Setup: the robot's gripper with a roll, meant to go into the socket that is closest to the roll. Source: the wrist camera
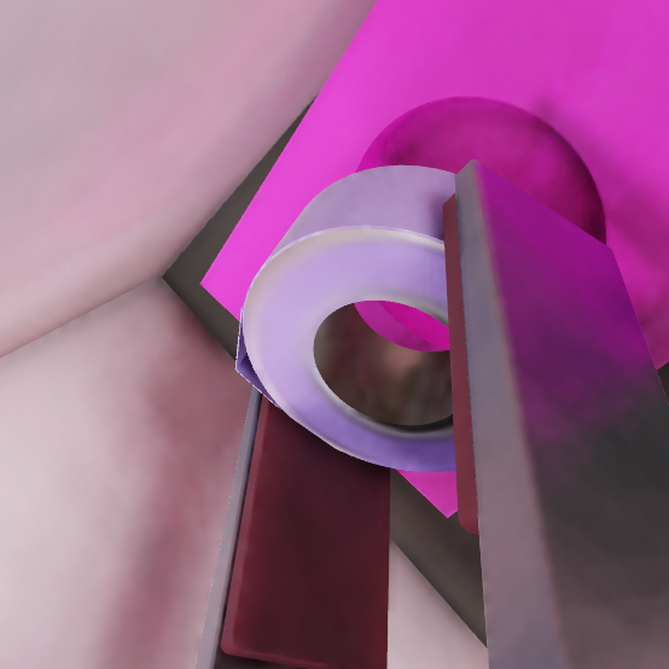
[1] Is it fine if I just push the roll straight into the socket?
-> No. Swing the roll's tail end 8° left and 12° up in the image, pivoting on its leading end. Move the roll 3.0 mm up in the image. Then guide it straight in.
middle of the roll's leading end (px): [409, 296]
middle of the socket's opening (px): [458, 237]
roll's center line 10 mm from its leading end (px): [393, 336]
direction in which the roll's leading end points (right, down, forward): [0.24, -0.62, 0.75]
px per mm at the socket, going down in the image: 5.3
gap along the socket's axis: 21.3 mm
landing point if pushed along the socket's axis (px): [453, 252]
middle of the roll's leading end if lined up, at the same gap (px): [414, 279]
